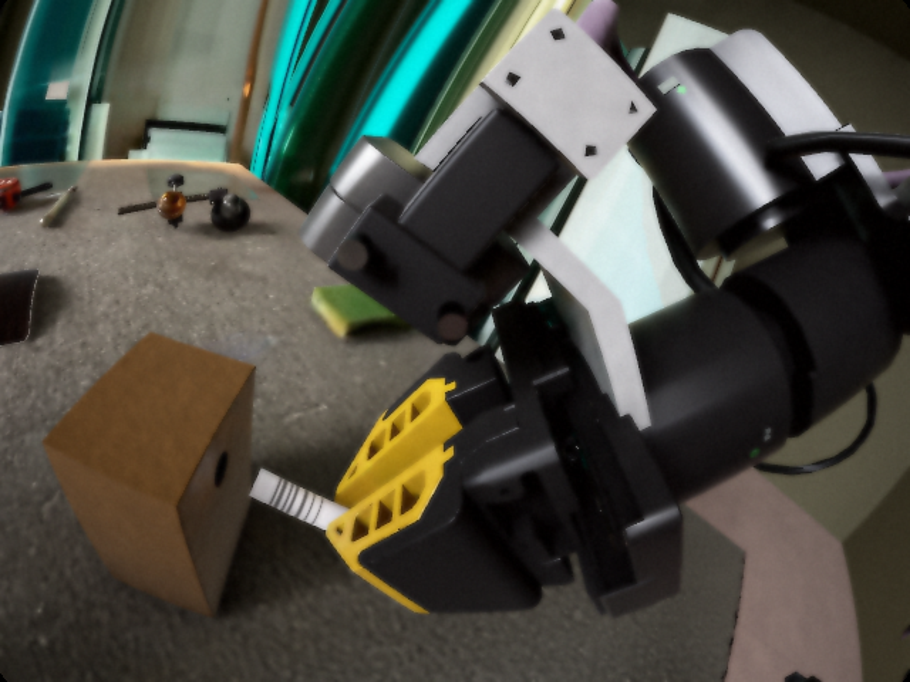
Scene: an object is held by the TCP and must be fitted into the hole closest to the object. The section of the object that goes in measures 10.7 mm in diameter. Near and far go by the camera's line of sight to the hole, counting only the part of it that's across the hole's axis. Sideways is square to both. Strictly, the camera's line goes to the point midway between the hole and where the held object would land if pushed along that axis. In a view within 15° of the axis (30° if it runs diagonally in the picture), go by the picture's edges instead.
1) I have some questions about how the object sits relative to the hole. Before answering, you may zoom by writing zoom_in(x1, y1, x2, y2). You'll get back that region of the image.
zoom_in(170, 340, 360, 530)
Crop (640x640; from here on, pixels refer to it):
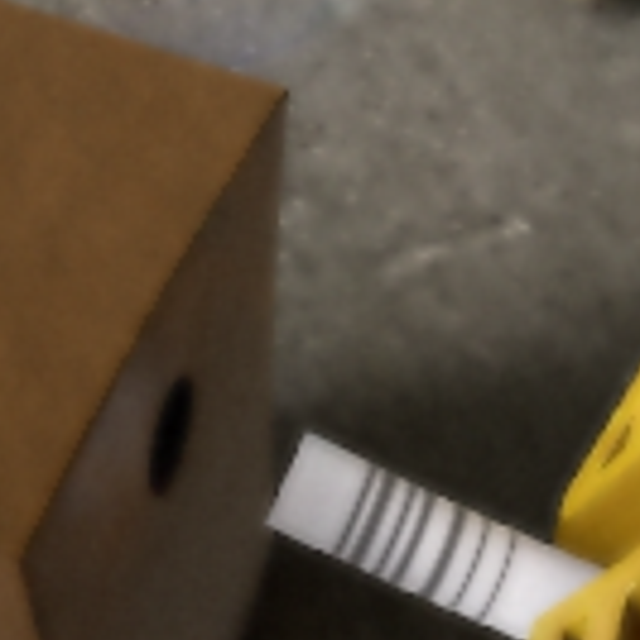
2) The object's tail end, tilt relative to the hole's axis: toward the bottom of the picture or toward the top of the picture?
Down
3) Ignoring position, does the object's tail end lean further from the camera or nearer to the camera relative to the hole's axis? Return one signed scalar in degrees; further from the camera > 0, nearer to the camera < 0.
10
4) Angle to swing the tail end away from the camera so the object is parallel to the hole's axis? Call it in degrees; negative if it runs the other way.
-10
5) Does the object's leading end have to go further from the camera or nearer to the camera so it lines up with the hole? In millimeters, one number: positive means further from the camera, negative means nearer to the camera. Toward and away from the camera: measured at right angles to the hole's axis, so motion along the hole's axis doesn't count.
-0.6
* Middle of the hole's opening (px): [171, 436]
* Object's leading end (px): [286, 477]
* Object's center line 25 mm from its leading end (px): [503, 579]
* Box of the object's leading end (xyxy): [266, 431, 307, 523]
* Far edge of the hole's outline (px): [186, 441]
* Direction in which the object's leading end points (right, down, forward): [-0.83, -0.48, -0.28]
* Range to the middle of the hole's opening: 14.5 cm
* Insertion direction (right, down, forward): [-0.94, -0.26, -0.23]
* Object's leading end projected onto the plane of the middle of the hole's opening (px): [171, 441]
